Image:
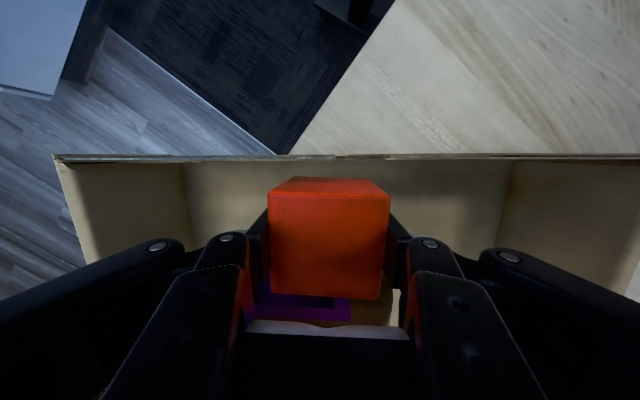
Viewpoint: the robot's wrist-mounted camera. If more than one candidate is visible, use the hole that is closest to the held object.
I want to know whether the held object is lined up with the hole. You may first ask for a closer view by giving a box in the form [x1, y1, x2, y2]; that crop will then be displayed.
[140, 40, 500, 400]
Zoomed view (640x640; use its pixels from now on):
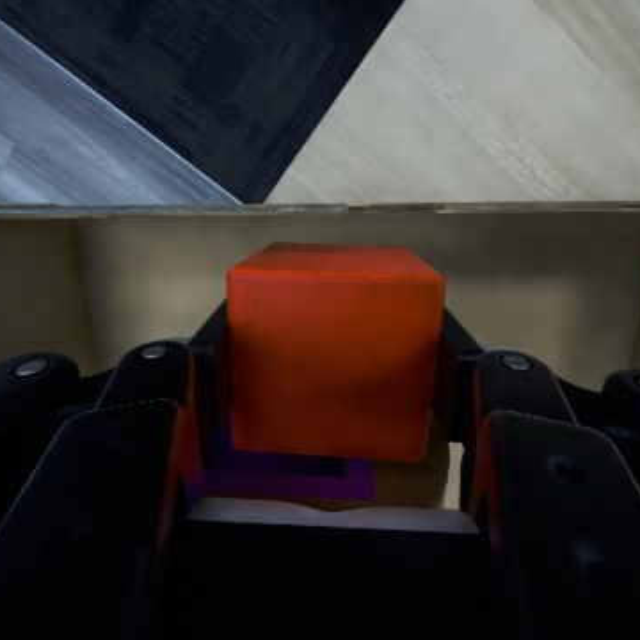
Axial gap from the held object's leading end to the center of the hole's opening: 1.3 mm
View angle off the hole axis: 56°
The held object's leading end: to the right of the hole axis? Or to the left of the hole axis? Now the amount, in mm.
Right, 22.0 mm
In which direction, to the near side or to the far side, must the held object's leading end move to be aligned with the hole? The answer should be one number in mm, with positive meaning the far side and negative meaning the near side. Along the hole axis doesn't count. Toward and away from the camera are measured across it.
-0.2
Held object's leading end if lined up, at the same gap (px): [265, 403]
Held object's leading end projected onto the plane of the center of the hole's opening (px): [330, 405]
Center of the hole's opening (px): [265, 406]
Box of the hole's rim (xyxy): [138, 363, 349, 478]
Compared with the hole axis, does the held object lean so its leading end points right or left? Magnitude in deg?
0°
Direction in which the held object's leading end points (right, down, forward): [-0.03, 0.97, 0.24]
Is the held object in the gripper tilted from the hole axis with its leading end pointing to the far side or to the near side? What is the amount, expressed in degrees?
Near side, 1°
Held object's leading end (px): [330, 402]
